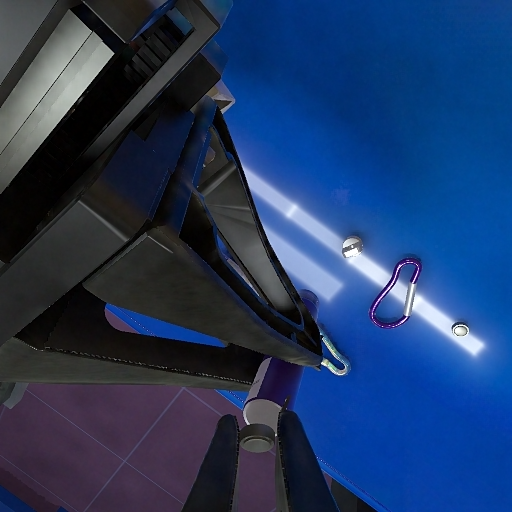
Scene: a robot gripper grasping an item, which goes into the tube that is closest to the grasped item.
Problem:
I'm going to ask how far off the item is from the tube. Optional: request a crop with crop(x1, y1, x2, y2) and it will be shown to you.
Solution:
crop(220, 370, 320, 470)
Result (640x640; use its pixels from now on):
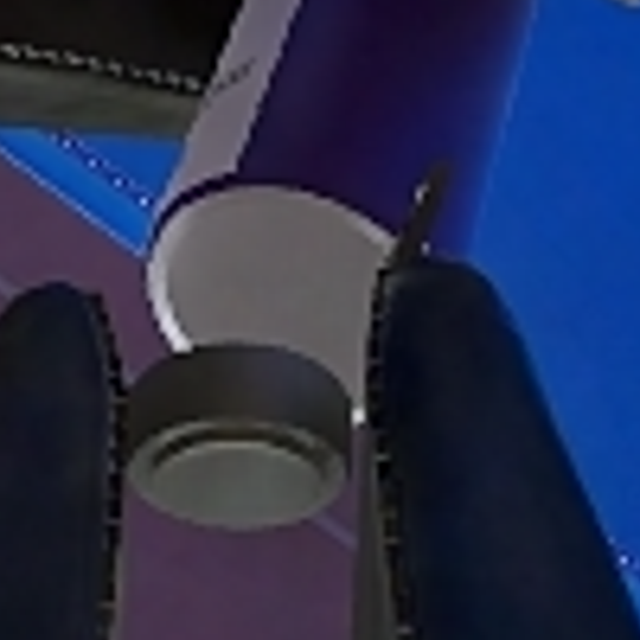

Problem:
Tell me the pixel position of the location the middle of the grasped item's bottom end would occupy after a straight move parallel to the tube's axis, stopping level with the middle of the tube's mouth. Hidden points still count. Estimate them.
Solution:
[272, 306]

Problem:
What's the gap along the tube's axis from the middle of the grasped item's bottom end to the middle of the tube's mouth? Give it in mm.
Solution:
4.8 mm

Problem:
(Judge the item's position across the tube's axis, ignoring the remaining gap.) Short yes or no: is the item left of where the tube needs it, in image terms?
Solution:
Yes

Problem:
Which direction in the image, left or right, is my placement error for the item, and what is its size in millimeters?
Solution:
Left, 0.8 mm

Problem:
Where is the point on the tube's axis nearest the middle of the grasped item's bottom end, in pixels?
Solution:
[262, 399]

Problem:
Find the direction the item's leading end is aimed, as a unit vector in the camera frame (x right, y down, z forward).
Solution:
[0.02, -0.61, 0.79]

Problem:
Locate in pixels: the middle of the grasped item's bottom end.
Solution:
[238, 398]

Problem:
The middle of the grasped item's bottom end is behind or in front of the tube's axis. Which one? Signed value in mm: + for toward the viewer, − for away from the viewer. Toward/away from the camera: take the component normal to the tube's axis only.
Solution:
-0.5

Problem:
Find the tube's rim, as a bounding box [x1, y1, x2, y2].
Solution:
[167, 200, 424, 409]

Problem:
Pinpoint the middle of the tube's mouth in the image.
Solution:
[294, 306]

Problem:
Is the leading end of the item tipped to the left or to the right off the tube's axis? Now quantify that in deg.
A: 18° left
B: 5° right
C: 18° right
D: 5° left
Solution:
A

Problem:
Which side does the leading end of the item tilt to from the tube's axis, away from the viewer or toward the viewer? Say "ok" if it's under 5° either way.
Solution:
toward

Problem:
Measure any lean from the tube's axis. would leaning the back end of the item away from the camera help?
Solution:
no
